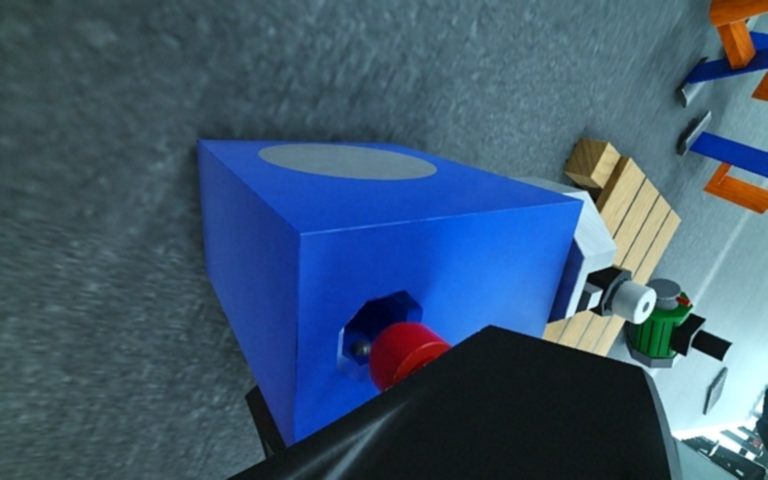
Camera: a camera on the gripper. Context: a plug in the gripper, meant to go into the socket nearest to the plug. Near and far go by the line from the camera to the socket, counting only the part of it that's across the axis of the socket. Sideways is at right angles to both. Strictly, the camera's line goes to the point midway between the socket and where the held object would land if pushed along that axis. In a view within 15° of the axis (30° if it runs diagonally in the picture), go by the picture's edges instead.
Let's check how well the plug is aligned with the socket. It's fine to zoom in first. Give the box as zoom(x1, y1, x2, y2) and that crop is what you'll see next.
zoom(280, 260, 440, 420)
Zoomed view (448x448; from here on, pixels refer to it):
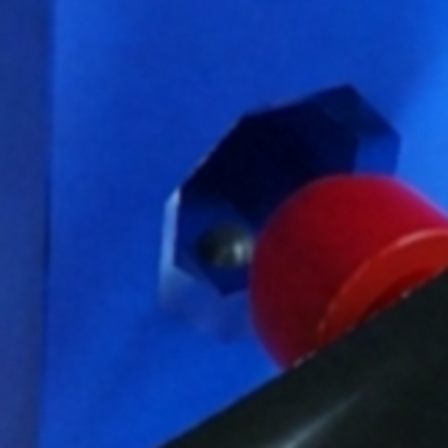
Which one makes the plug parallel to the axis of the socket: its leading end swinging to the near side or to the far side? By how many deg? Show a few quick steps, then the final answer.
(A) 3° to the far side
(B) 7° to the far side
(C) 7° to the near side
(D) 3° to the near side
If it were straight, the plug would be seen about 52° from end-on
It's seen about 45° from end-on
Its back end leans 52 - 45 = 7° to the near side, so its leading end points to the far side
Answer: C
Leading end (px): (318, 246)
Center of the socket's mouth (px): (285, 216)
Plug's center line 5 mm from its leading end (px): (354, 281)
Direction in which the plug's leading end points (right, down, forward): [-0.49, -0.28, 0.83]
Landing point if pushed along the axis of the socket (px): (289, 217)
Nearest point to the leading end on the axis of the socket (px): (314, 245)
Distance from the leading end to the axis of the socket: 0.5 mm
